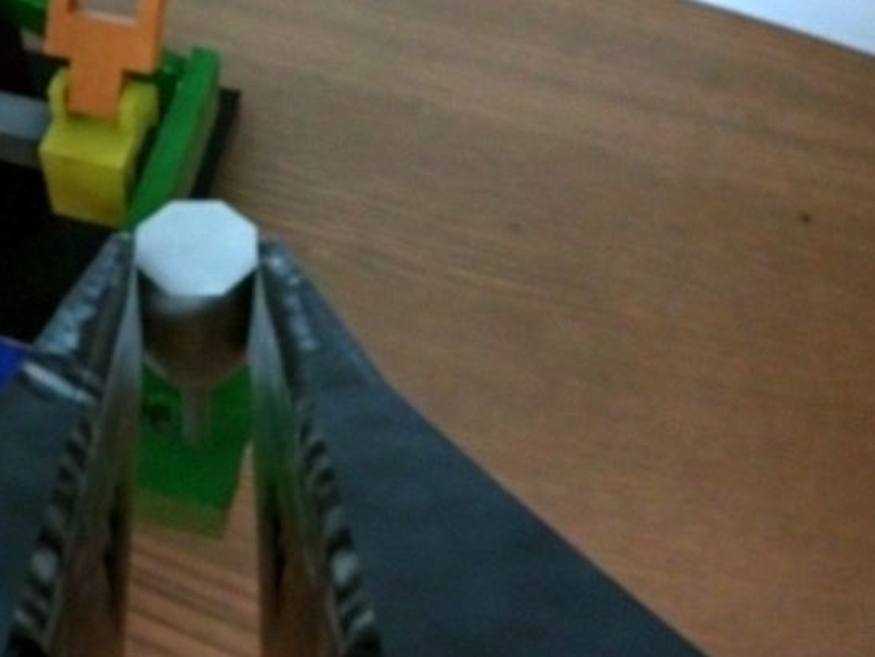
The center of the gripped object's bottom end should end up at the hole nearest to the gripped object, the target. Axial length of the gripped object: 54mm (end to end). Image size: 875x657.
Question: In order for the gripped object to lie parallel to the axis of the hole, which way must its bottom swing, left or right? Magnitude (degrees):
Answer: 0 degrees

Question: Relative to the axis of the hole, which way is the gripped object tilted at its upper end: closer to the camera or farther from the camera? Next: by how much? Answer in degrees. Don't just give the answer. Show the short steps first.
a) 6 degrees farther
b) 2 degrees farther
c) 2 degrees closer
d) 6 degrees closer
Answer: If it were straight, the gripped object would be seen about 19° from end-on
It's seen about 25° from end-on
Its upper end leans 25 - 19 = 6° farther from the camera, so its bottom points closer to the camera
Answer: a

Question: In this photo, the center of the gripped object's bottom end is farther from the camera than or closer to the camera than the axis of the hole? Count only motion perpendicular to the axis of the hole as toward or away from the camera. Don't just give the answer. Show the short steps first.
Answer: Bottom at [195, 441], hole at [159, 415]
Gap along the axis ≈ 3.5 mm
Pushed straight in, it lands at [195, 447]
Its miss has a component of 33.8 px closer to the camera
Scale that way ≈ 5.25 px/mm
Offset = 33.8 / 5.25 = 6.4 mm
Answer: closer

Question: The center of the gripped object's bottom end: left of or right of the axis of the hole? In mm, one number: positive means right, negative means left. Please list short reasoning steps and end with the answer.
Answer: Bottom at [195, 441], hole at [159, 415]
Gap along the axis ≈ 3.5 mm
Pushed straight in, it lands at [195, 447]
Its miss has a component of 33.4 px right
Scale that way ≈ 5.78 px/mm
Offset = 33.4 / 5.78 = 5.8 mm
Answer: 5.8

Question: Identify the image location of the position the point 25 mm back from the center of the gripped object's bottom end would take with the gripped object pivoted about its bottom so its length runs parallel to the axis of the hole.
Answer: [195, 386]
